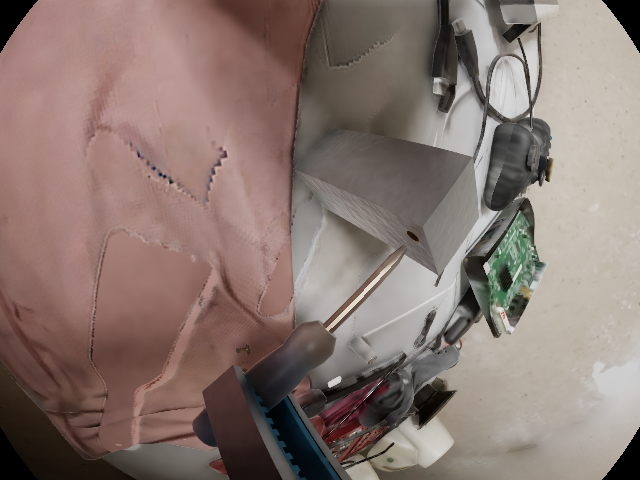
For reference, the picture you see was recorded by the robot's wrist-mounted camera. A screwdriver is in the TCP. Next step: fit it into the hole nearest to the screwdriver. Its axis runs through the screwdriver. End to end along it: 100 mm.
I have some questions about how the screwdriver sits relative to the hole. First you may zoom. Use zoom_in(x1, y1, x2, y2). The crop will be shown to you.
zoom_in(340, 200, 460, 320)
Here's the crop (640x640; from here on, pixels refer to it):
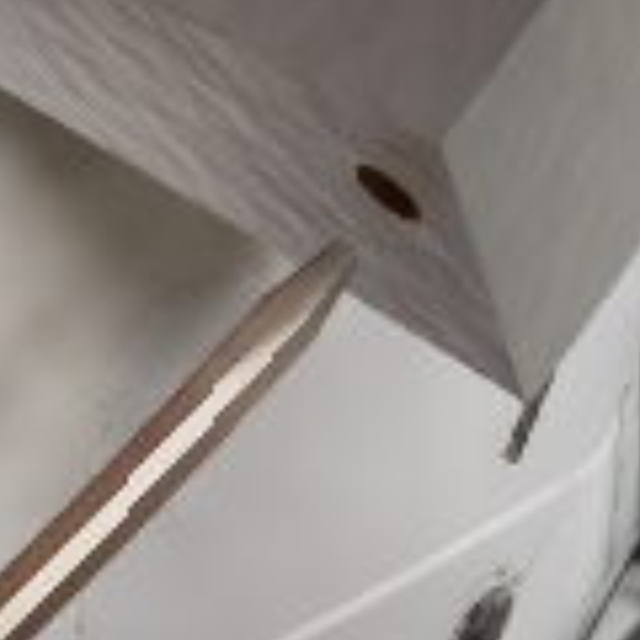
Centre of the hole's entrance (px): (388, 193)
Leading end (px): (351, 247)
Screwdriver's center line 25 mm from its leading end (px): (67, 553)
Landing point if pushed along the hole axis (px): (365, 229)
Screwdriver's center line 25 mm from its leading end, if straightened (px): (81, 565)

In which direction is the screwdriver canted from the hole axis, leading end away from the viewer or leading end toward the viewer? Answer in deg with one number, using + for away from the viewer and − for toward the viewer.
2

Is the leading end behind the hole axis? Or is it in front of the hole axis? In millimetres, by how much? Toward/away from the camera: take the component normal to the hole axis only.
Behind, 8.1 mm

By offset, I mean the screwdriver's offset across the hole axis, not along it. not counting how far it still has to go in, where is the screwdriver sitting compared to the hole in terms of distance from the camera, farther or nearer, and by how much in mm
farther, 8.1 mm

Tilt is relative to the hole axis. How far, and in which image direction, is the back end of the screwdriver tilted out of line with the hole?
2° to the left

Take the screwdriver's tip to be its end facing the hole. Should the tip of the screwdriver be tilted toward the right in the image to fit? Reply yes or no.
no
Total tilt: 3°
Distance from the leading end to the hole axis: 8.1 mm
